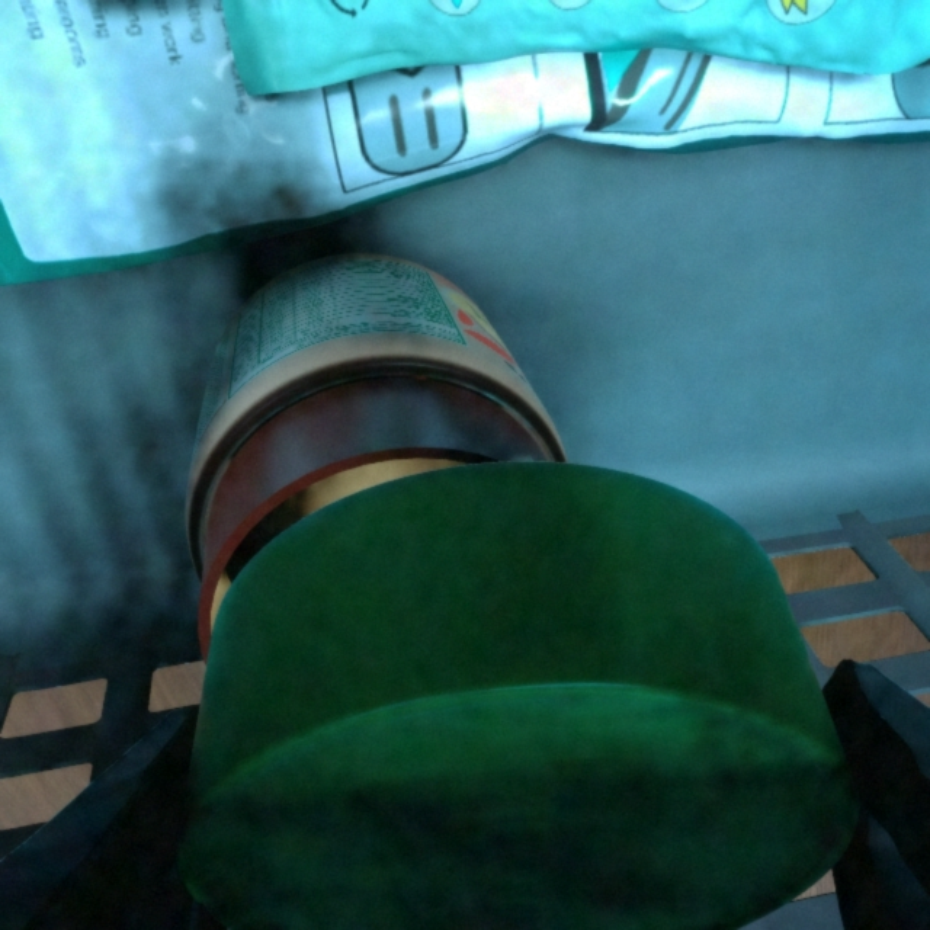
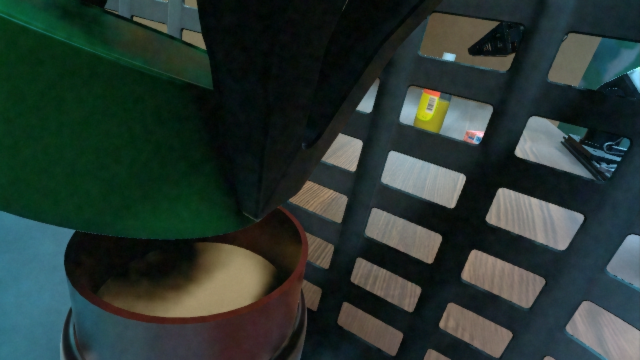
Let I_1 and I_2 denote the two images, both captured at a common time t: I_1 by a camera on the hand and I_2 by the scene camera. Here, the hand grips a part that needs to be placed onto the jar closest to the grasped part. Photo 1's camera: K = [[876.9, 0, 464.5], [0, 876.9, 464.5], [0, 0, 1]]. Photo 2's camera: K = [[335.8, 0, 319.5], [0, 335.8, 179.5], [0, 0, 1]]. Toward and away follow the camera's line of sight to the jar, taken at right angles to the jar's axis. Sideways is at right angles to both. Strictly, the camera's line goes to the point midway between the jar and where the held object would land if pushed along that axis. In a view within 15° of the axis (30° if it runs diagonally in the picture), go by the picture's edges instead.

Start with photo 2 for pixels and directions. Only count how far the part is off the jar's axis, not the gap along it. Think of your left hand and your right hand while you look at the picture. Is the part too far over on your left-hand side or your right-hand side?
It's too far over on the left-hand side.

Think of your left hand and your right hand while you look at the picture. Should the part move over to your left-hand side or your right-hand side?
It should move over to the right-hand side.

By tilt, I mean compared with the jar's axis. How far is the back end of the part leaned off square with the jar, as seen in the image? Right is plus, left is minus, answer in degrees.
15°
